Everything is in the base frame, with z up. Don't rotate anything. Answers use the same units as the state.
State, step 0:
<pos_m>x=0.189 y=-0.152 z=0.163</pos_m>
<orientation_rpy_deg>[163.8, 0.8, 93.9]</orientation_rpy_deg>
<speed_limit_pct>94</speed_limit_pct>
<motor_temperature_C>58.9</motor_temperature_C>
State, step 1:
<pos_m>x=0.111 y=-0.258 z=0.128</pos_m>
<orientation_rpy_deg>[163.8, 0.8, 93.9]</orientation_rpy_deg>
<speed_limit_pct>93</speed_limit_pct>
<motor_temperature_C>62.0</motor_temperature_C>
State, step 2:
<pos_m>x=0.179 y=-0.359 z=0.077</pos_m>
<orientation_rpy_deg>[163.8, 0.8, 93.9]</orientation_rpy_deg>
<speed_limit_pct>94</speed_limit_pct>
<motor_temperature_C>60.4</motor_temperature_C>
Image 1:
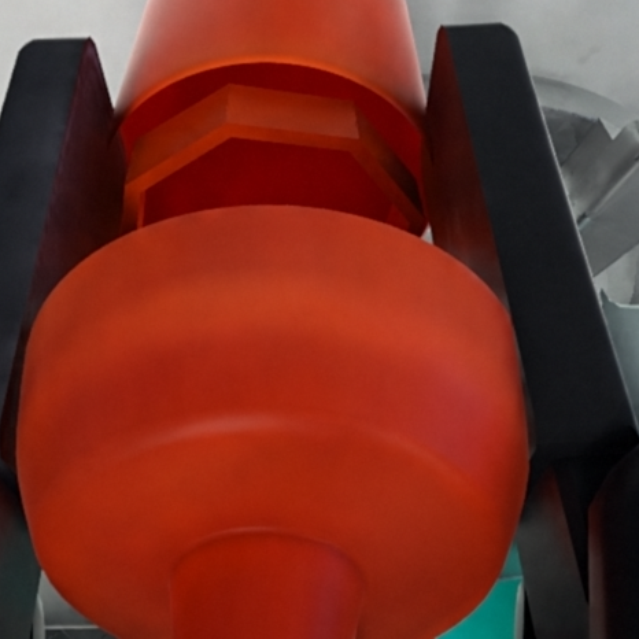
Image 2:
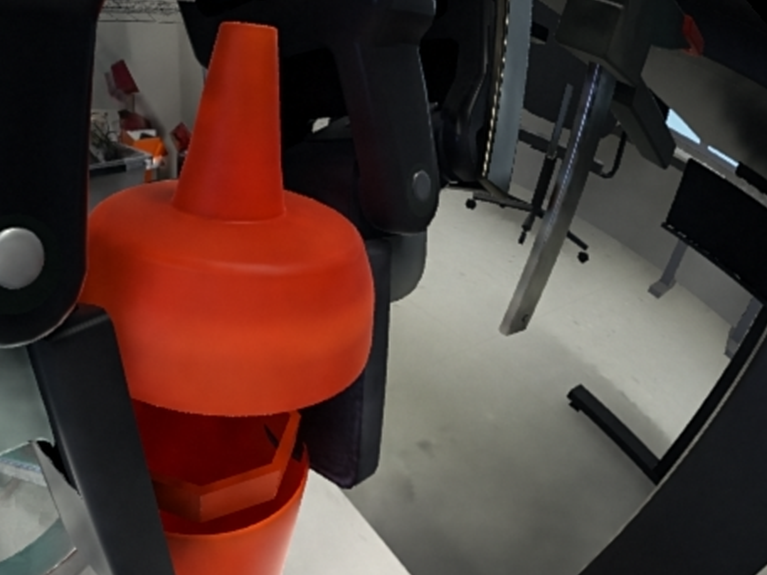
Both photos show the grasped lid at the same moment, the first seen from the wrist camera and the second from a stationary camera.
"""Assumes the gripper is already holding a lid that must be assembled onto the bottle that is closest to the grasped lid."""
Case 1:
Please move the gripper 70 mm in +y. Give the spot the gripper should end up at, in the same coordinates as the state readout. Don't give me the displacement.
x=0.179 y=-0.289 z=0.077
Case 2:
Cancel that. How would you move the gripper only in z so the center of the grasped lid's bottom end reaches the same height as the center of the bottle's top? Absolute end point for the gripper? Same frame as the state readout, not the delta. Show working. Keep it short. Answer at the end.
Now at x=0.179 y=-0.359 z=0.077
Move by x=0.000 y=0.000 z=-0.018
x: 0.179 + 0.000 = 0.179
y: -0.359 + 0.000 = -0.359
z: 0.077 - 0.018 = 0.059
Answer: x=0.179 y=-0.359 z=0.059
